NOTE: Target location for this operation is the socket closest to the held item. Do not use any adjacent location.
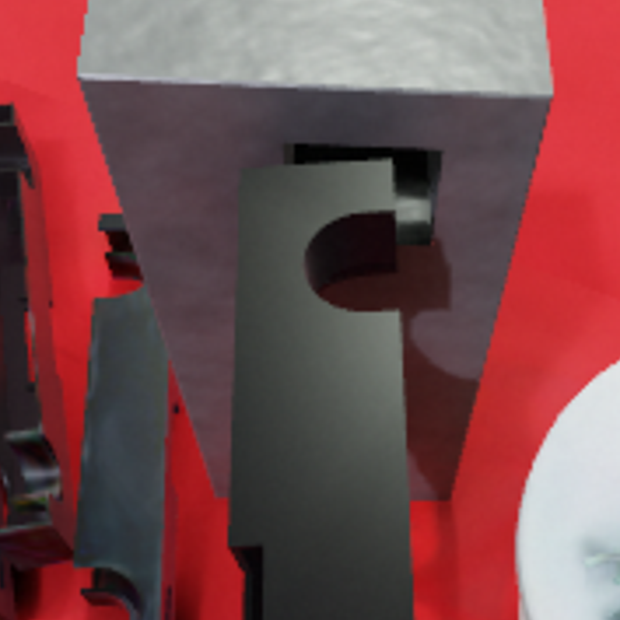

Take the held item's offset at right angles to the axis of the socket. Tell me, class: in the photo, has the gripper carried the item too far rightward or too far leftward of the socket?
It has carried it too far leftward.
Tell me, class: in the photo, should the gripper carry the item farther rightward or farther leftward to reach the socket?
It should carry it farther rightward.
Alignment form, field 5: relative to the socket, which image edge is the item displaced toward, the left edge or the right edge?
Left edge
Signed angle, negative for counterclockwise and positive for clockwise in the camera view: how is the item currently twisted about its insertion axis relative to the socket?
-5°
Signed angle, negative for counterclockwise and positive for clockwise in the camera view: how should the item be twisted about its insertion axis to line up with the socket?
5°
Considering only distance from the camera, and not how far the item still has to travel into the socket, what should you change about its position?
Move it farther from the camera
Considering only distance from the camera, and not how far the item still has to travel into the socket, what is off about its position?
It is too close to the camera
